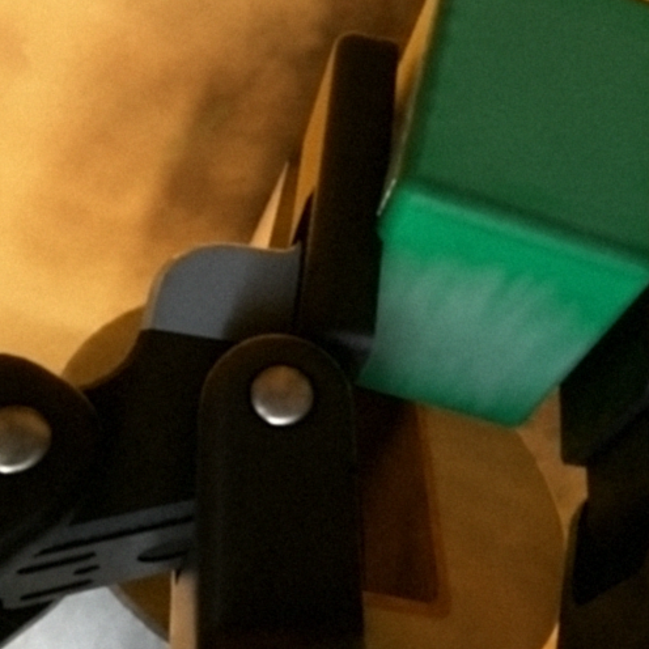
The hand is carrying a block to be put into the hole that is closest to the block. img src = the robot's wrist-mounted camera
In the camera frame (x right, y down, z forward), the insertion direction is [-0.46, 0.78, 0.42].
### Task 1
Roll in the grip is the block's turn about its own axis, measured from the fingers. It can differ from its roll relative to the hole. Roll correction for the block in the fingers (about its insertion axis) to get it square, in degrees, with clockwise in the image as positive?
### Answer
-7°
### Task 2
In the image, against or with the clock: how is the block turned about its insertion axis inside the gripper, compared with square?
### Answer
with the clock
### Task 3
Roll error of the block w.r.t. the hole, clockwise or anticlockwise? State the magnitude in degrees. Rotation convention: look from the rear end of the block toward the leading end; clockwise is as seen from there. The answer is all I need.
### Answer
Clockwise, 6°
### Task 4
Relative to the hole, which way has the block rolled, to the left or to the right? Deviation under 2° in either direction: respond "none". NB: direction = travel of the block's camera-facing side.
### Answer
Left
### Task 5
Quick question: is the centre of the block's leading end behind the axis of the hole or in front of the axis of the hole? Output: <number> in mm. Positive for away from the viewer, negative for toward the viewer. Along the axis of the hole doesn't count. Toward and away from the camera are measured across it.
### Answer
0.3
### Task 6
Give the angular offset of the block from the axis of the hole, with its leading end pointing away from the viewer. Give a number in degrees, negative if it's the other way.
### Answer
24
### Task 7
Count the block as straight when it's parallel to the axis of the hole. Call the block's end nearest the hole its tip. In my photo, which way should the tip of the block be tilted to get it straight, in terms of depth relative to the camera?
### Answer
Toward the camera
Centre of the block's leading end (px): [441, 270]
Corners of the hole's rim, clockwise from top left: [240, 340], [414, 389], [441, 606], [222, 563]
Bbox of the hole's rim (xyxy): [222, 340, 441, 606]
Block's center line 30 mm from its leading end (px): [531, 119]
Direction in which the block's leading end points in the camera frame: [-0.36, 0.55, 0.75]
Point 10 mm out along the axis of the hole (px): [361, 411]
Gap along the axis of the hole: 34.9 mm
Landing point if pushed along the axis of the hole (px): [334, 462]
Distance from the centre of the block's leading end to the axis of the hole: 0.3 mm
